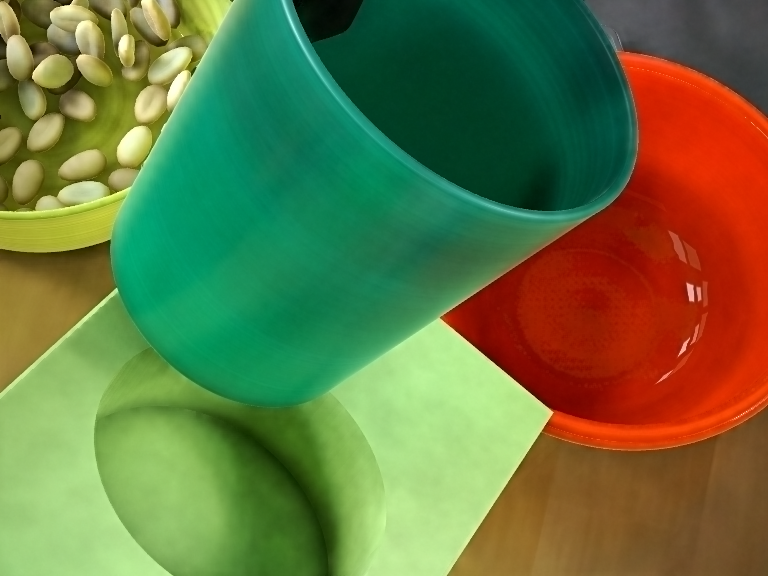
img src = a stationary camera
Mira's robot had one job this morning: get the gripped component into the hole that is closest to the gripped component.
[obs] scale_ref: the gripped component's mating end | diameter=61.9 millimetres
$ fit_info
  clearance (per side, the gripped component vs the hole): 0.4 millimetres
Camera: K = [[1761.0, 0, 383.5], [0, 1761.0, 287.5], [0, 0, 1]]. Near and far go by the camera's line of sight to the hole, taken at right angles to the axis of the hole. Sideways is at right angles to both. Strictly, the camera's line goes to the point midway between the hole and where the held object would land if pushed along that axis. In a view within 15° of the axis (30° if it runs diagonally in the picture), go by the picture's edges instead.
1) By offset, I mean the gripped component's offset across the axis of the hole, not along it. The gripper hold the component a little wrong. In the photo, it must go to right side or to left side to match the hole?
Right side

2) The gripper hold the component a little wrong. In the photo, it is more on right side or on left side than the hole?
Left side

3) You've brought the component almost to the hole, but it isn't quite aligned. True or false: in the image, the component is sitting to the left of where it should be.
True

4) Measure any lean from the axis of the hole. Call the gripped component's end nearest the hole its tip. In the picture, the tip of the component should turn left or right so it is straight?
right

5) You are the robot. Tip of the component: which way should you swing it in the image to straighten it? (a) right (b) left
a

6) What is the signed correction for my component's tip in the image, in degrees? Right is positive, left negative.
5.3°

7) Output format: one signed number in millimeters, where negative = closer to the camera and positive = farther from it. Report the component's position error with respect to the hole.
25.6

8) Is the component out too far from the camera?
Yes

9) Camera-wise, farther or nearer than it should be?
Farther
